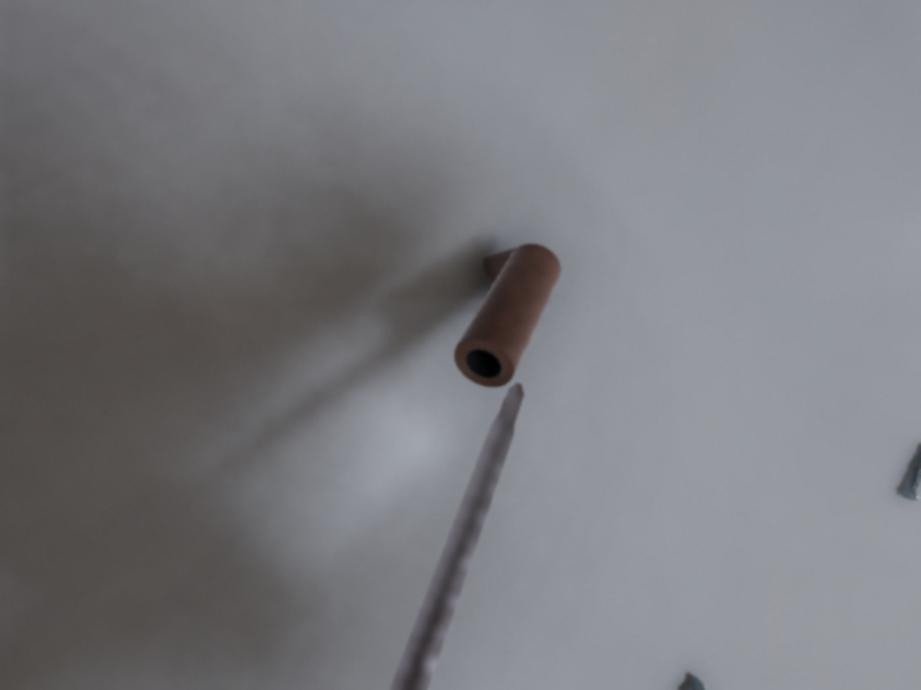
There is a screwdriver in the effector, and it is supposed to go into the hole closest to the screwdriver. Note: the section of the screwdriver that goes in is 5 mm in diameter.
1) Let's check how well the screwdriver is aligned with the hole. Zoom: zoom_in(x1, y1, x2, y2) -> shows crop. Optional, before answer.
zoom_in(450, 300, 650, 500)
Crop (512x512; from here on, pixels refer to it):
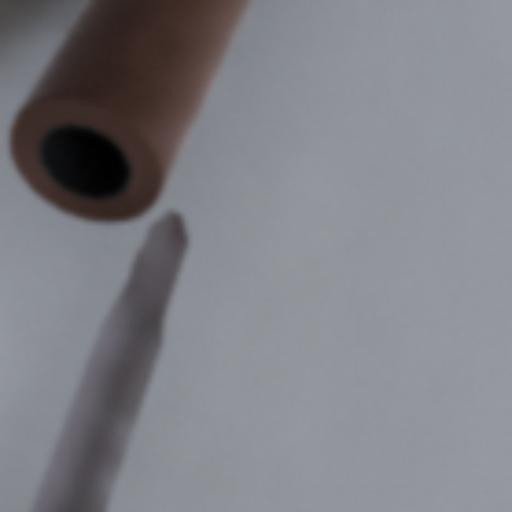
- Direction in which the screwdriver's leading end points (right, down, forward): [0.31, -0.62, 0.72]
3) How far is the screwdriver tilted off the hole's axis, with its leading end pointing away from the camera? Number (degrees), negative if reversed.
3
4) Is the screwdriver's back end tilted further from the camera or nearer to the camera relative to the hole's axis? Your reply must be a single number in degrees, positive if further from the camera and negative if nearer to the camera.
-3
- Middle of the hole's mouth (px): (84, 162)
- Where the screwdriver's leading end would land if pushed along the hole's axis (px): (181, 199)
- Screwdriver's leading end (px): (174, 215)
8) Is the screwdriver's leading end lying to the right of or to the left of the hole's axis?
Right
